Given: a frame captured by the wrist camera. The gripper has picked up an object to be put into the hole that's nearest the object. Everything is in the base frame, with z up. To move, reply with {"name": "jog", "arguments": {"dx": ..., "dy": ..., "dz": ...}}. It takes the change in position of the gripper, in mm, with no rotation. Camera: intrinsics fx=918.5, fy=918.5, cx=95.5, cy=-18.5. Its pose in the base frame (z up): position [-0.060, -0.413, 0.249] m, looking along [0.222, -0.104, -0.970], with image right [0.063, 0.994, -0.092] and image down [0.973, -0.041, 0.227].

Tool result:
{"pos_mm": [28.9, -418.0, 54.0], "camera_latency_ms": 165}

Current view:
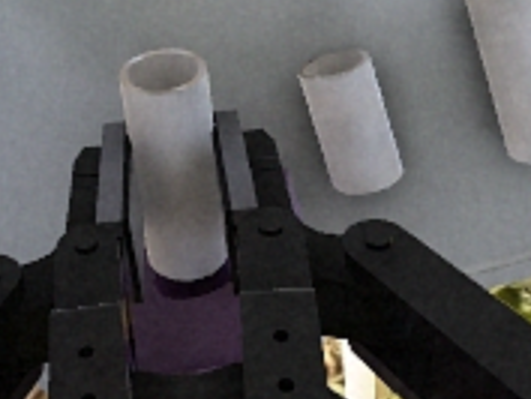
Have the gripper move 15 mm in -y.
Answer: {"name": "jog", "arguments": {"dx": 0.0, "dy": -15.0, "dz": 0.0}}
